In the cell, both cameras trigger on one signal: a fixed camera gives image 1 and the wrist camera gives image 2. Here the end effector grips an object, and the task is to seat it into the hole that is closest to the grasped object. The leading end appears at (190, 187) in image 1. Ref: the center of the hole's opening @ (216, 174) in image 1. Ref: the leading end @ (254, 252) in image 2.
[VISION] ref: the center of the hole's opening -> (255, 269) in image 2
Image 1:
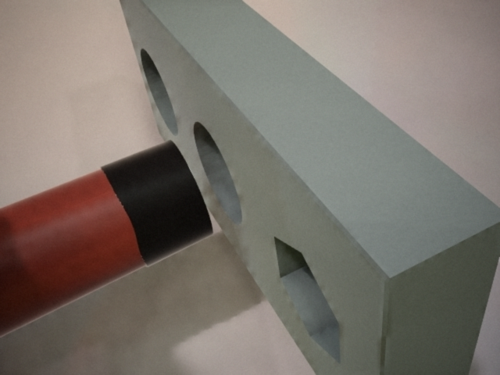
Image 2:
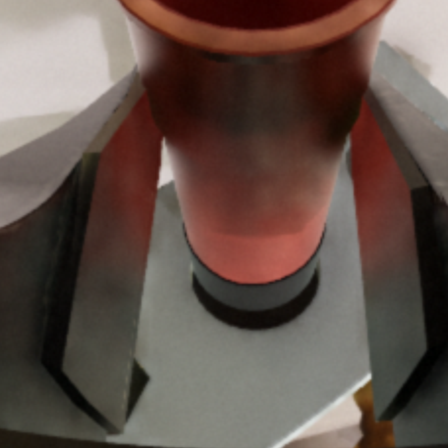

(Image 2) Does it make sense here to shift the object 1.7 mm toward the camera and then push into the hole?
Yes. It's already straight, so go ahead.
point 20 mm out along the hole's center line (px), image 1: (161, 197)
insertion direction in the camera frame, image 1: [0.89, -0.39, 0.24]
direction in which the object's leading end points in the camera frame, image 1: [0.89, -0.40, 0.23]
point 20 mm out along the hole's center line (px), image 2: (256, 245)
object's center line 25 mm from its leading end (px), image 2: (254, 217)
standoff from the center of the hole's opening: 9.6 mm
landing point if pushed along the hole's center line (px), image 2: (253, 263)
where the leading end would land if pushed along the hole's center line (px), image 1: (217, 176)
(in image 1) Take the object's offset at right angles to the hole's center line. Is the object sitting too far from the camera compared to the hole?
Yes
